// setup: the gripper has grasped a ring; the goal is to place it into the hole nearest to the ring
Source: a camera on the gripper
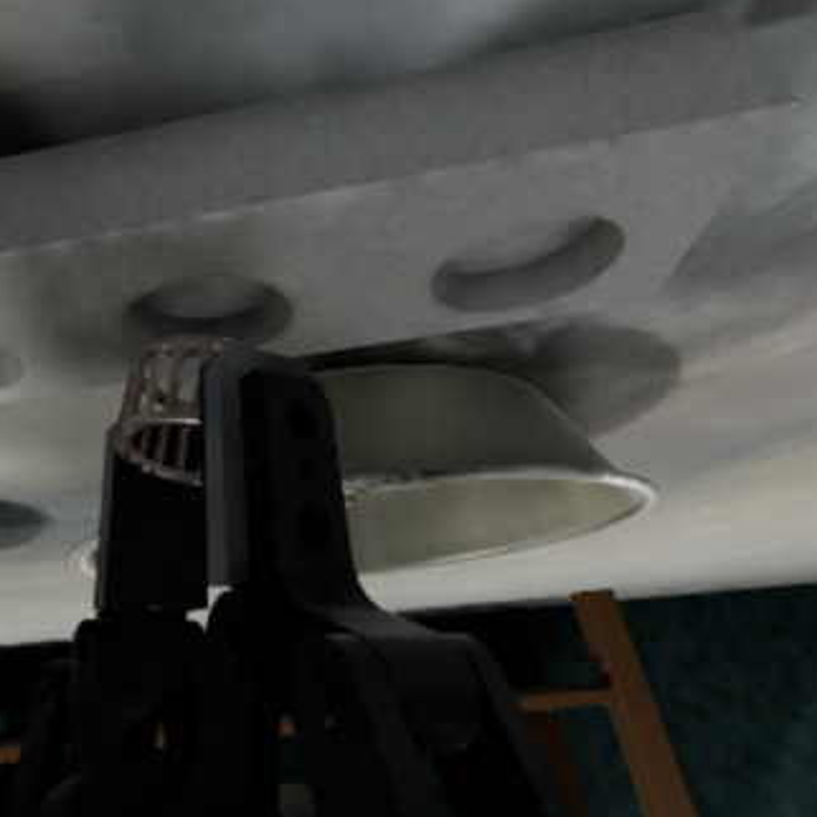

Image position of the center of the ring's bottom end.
(209, 375)
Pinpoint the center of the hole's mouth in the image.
(208, 321)
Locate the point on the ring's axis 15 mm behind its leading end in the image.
(199, 443)
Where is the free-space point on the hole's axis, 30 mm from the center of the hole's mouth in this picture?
(217, 460)
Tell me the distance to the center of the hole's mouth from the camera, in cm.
14.2 cm
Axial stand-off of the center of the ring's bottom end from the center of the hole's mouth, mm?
11.6 mm
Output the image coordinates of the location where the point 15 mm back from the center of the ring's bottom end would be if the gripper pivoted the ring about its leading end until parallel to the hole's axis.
(214, 446)
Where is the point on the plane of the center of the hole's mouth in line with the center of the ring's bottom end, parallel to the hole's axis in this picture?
(206, 326)
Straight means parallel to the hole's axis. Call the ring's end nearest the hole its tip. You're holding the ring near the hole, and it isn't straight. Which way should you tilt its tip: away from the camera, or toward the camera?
toward
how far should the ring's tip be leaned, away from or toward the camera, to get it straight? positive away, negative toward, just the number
-6°
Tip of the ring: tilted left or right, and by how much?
Right by 11°
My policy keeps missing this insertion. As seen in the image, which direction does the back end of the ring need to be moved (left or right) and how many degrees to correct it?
Right, 11 degrees
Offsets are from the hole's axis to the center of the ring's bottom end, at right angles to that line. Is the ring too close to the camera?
No.
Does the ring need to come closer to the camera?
Yes.
